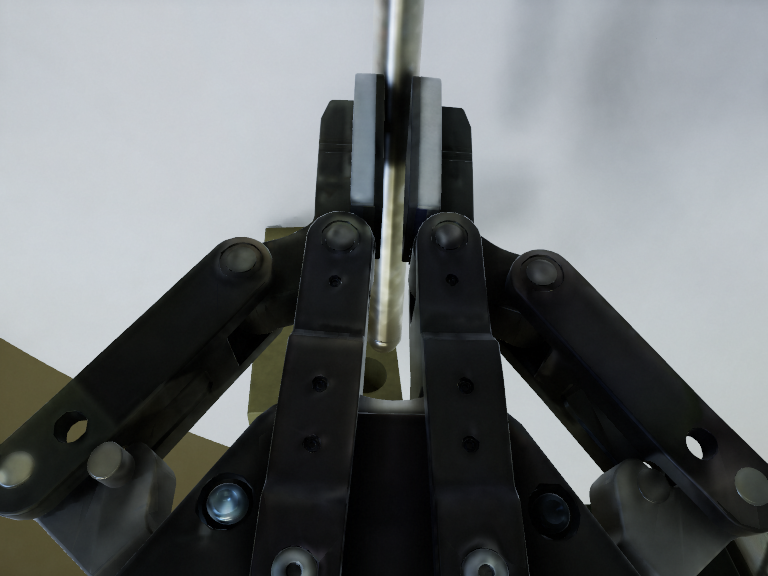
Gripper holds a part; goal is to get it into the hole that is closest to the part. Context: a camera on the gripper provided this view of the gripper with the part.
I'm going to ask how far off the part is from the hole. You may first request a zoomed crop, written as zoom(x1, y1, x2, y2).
zoom(290, 250, 510, 470)
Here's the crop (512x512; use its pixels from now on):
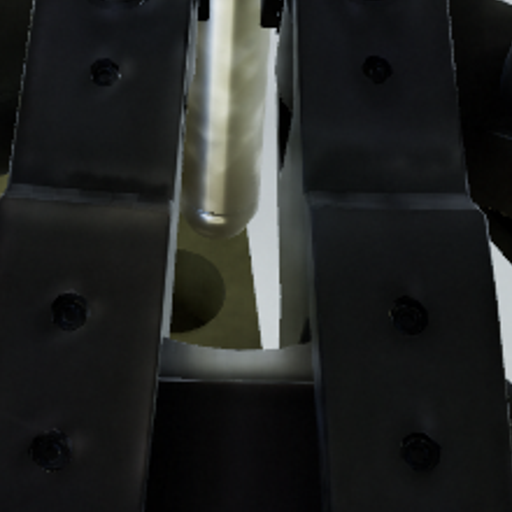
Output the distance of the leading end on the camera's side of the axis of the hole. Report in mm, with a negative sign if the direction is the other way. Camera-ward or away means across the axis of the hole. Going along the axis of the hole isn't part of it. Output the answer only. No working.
3.5
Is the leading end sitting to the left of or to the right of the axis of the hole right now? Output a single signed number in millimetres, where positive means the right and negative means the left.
6.1
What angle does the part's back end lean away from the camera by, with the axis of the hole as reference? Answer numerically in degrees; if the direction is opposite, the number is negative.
0
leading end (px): (216, 222)
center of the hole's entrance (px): (171, 289)
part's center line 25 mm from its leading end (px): (225, 82)
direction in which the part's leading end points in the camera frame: [-0.04, 0.75, 0.67]
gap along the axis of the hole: 17.7 mm
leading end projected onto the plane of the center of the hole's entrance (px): (214, 309)
